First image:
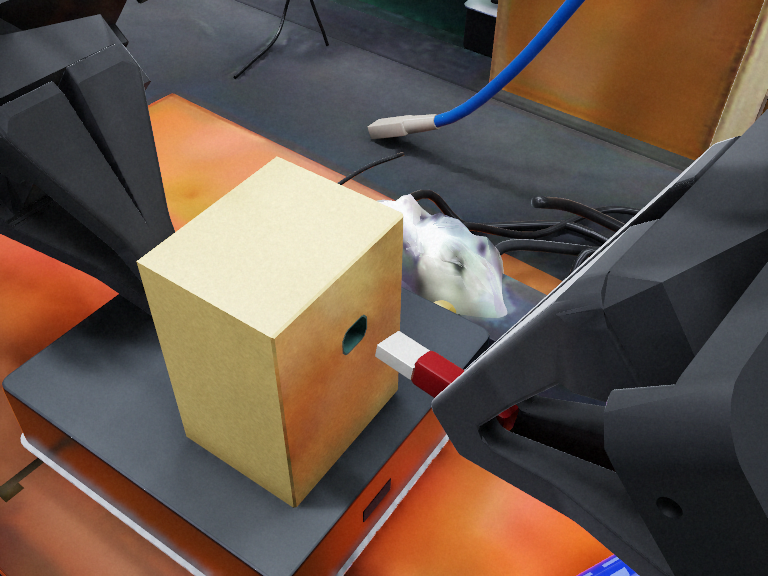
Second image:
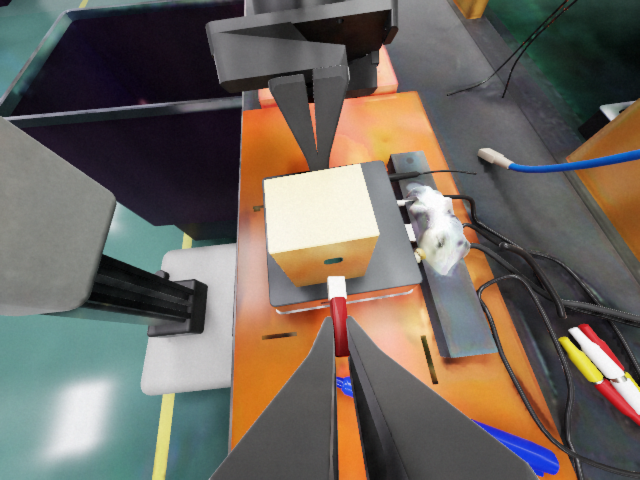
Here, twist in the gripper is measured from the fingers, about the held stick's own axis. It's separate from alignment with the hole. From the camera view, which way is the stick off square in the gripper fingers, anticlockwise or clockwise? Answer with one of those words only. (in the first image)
clockwise
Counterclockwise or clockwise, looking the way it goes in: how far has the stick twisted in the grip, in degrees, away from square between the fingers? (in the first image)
clockwise, 11 degrees
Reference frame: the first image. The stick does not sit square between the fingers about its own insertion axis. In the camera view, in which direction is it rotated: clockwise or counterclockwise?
Clockwise
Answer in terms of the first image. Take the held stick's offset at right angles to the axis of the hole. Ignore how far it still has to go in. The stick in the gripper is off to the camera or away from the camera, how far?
To the camera, 3.4 mm.
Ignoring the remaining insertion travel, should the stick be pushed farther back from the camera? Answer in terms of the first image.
Yes.
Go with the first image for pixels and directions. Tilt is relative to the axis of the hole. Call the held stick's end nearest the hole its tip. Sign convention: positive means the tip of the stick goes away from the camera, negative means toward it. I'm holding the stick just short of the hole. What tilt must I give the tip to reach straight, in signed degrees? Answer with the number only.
-3
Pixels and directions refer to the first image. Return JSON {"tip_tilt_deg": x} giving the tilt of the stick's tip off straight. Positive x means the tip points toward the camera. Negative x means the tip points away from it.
{"tip_tilt_deg": -3}
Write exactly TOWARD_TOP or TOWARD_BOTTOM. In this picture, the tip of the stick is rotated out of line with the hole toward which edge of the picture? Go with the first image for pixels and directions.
TOWARD_TOP
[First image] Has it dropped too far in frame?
No
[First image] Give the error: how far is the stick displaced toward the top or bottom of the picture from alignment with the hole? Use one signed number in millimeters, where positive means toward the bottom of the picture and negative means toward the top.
-1.8 mm
